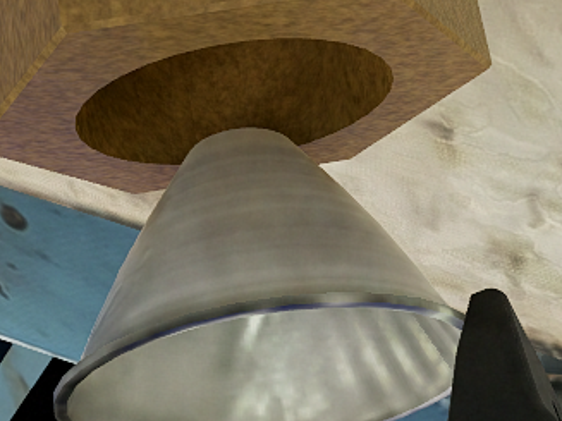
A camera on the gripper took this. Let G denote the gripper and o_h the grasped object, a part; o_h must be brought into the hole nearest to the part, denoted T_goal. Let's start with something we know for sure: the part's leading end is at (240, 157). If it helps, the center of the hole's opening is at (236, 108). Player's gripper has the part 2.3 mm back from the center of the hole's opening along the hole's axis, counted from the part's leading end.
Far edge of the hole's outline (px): (245, 158)
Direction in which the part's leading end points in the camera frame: [-0.16, -0.90, 0.41]
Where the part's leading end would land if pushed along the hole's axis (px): (237, 140)
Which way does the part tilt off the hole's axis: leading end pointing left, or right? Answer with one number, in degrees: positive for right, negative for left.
1
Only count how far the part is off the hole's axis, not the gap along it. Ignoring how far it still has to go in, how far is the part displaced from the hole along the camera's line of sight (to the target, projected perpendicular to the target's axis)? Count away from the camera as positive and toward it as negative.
+11 mm
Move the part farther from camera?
No
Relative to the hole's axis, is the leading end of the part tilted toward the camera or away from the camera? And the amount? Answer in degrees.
Away, 12 degrees
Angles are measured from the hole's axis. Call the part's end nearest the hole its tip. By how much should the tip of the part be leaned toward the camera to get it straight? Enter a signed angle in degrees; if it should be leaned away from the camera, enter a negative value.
12°
